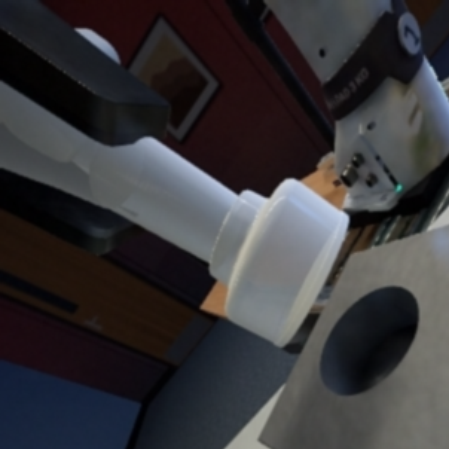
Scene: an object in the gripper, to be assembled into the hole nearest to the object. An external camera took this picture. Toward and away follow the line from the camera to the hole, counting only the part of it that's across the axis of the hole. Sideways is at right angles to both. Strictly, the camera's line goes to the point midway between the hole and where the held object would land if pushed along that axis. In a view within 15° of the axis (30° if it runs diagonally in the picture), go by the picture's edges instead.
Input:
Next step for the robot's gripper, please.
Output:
Swing the object's rear end 10.6° up in the image and 14.2° closer to the camera, pivoting on its leading end. Move the object 2 mm down in the image and 5 mm closer to the camera. Then guide it straight in.
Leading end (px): (311, 283)
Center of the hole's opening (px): (364, 338)
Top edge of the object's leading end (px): (346, 216)
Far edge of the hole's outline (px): (340, 317)
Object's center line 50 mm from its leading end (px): (97, 156)
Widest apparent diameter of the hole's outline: 128 px
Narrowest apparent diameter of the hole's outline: 74 px
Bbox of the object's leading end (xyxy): [280, 215, 349, 347]
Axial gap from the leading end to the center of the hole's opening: 23 mm
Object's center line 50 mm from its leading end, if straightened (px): (91, 92)
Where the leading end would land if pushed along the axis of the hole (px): (362, 327)
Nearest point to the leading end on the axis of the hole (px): (311, 294)
